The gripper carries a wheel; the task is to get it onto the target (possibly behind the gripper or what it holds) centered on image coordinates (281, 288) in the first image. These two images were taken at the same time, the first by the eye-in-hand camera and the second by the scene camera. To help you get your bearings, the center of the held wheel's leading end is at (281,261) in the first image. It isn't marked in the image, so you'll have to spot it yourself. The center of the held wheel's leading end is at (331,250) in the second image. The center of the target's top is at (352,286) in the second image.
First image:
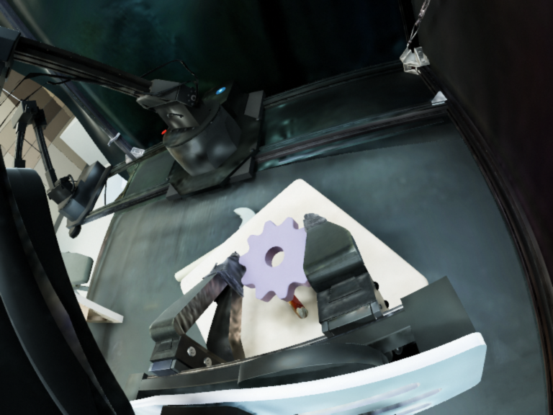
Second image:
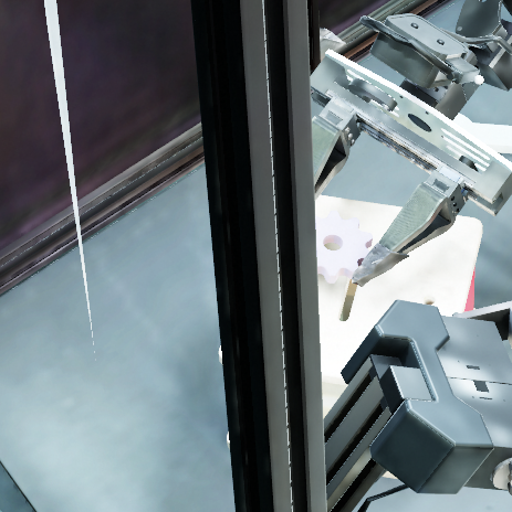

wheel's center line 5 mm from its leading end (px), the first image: (277,258)
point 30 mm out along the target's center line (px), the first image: (262,273)
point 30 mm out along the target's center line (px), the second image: (351,258)
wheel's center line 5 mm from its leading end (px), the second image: (332,245)
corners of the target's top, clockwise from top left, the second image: (268,186), (484,218), (442,394), (216,357)
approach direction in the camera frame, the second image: [0.08, 0.60, 0.79]
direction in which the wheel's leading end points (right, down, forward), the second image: [-0.03, 0.58, 0.81]
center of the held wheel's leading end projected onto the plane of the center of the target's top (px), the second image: (332,279)
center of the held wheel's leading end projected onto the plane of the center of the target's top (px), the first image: (298,278)
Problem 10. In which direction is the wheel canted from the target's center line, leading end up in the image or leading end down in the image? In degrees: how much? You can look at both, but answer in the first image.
3.6 degrees up
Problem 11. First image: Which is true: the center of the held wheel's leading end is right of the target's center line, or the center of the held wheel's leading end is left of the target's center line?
right
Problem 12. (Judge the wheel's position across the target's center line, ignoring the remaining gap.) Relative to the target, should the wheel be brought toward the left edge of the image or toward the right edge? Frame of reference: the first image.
It should be brought toward the left edge.
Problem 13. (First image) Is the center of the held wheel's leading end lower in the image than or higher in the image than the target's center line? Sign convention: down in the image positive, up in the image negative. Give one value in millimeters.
-5
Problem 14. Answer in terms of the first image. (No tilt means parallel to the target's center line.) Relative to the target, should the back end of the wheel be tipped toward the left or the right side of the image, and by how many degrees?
Toward the right side, 5.2 degrees
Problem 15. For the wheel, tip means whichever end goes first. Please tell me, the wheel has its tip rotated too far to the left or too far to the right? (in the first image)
Too far to the right.
